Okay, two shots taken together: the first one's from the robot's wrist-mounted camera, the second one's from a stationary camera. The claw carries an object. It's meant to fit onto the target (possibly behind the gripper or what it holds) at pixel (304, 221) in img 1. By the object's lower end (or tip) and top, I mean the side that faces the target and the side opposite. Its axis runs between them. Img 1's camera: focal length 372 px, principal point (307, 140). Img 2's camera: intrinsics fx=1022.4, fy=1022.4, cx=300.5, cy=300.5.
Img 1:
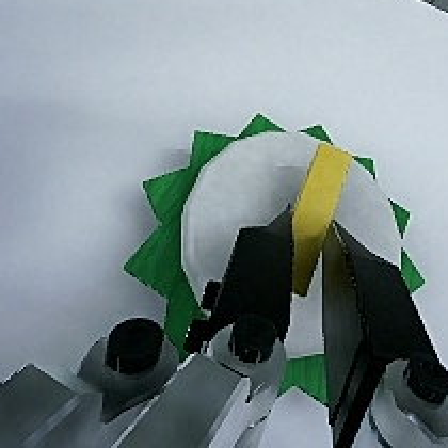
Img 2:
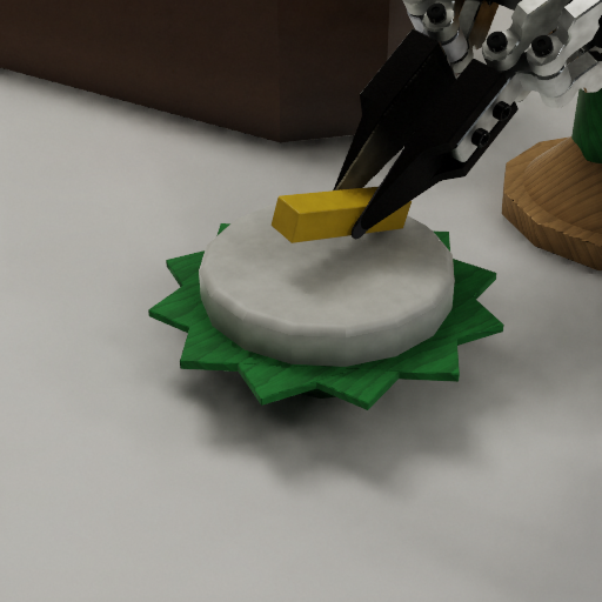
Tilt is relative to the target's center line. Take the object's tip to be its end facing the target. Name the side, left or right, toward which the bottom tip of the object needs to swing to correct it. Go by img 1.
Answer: left
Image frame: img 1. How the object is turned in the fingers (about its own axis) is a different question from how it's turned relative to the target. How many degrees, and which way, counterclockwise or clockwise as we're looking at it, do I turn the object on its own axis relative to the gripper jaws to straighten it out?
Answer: 8 degrees counterclockwise
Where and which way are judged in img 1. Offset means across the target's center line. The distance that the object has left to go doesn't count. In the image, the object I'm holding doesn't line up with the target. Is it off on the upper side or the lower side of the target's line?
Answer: lower
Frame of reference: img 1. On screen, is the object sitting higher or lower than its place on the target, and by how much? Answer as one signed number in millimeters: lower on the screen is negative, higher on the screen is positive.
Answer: -3 mm
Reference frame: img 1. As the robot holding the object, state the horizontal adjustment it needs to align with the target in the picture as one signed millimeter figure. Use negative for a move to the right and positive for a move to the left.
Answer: -2 mm
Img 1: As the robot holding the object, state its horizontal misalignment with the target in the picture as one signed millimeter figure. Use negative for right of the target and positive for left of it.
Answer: +2 mm
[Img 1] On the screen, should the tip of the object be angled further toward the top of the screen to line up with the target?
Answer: No
